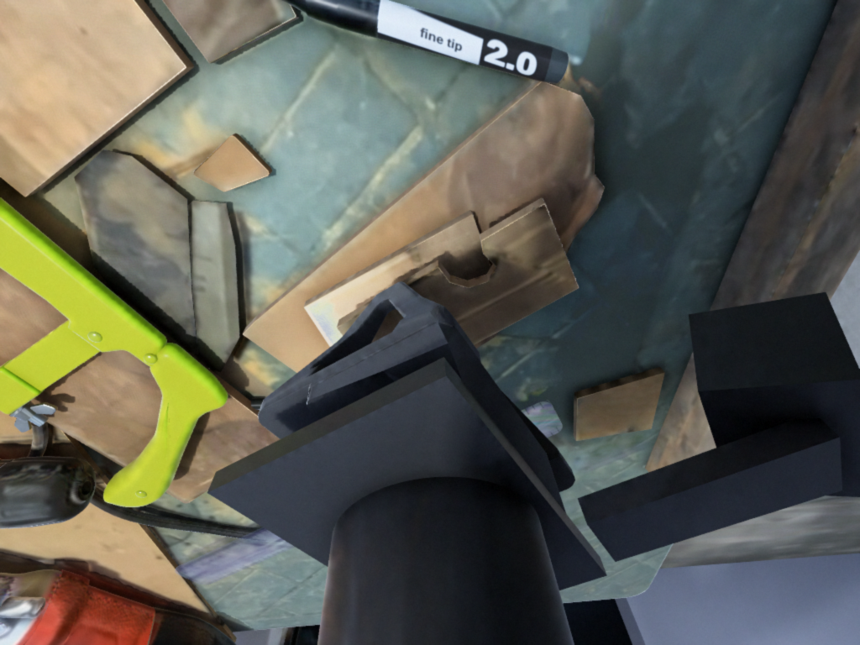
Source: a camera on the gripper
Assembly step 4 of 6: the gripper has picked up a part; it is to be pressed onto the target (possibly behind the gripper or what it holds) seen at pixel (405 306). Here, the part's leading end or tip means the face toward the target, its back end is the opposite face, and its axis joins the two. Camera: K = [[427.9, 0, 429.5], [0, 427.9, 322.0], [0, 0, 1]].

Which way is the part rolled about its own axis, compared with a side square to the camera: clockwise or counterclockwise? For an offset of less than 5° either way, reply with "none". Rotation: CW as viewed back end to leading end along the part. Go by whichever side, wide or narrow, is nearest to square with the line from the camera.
counterclockwise

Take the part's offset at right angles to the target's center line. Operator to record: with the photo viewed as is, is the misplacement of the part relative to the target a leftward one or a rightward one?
Rightward

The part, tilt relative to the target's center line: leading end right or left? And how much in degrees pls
left, 1°

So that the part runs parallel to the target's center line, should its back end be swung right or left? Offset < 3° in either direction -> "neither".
neither

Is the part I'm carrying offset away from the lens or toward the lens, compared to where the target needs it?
It's offset toward the lens.

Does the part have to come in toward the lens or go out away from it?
out

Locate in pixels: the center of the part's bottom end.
[454, 301]

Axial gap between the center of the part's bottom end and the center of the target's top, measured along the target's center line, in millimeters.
17.2 mm

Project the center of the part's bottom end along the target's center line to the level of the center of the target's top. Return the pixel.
[450, 284]
